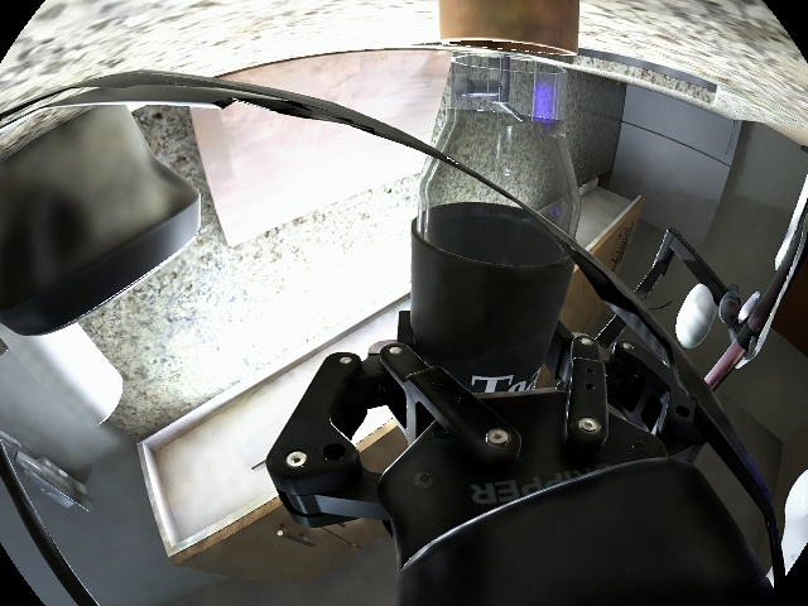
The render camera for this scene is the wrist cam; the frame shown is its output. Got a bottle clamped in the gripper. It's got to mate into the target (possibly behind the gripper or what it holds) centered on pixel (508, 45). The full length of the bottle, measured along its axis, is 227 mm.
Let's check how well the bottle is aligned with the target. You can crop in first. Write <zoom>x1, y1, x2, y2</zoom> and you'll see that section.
<zoom>210, 0, 700, 490</zoom>
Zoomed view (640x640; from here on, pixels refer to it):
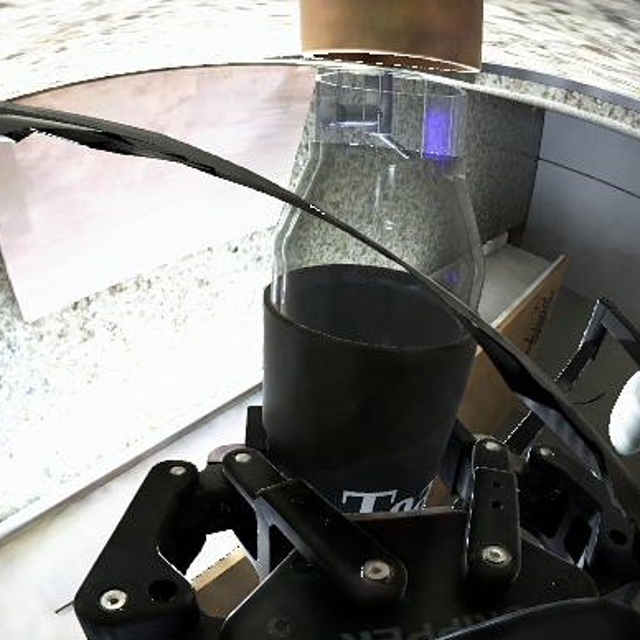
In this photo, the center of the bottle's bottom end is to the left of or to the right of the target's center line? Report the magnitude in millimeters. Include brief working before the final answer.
Leading end at (390, 84), target at (391, 60)
Gap along the axis ≈ 6.9 mm
Pushed straight in, it lands at (390, 60)
Its miss has a component of 0.2 px to the left
Scale that way ≈ 3.85 px/mm
Offset = 0.2 / 3.85 = 0.1 mm
Answer: 0.1 mm left
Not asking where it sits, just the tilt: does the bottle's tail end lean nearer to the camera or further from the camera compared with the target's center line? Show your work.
Leading end at (390, 84)
50 mm back along its center line: (378, 256)
If it were straight, that would be at (380, 249)
The difference has a component of 8.0 px nearer to the camera
At about 1.25 px/mm, that's 8.0 / 1.25 = 6.4 mm
Its tail end leans asin(6.4 / 50) = 7° that way, so its leading end points further from the camera
Answer: nearer
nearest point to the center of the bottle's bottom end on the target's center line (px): (390, 84)
